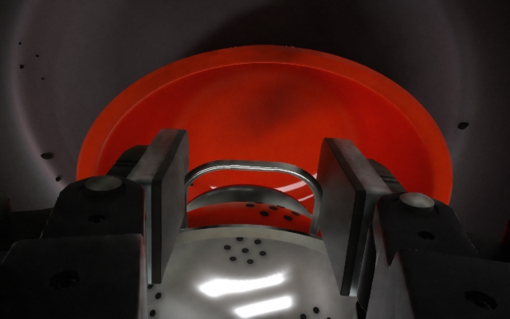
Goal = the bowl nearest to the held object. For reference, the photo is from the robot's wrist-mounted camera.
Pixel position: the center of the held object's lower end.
(245, 236)
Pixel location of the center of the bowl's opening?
(263, 215)
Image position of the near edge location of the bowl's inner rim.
(268, 58)
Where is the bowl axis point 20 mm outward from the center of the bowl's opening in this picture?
(263, 251)
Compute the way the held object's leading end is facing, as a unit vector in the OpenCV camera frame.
[0.01, -0.63, 0.78]
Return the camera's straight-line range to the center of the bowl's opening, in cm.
19.3 cm
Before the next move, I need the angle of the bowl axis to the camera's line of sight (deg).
48.1°
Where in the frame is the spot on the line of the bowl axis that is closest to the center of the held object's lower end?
(263, 251)
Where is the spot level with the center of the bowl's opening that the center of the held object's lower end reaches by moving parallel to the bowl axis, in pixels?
(246, 200)
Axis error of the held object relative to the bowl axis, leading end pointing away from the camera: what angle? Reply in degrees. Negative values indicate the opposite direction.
2.0
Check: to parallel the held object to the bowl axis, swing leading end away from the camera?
No
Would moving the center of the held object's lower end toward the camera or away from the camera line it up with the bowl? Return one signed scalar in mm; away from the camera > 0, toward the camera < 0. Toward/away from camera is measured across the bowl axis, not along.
9
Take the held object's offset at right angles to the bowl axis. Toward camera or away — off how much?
9 mm toward the camera.
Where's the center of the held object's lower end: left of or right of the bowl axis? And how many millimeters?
Left, 7 mm
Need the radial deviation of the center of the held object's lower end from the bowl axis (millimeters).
12 mm
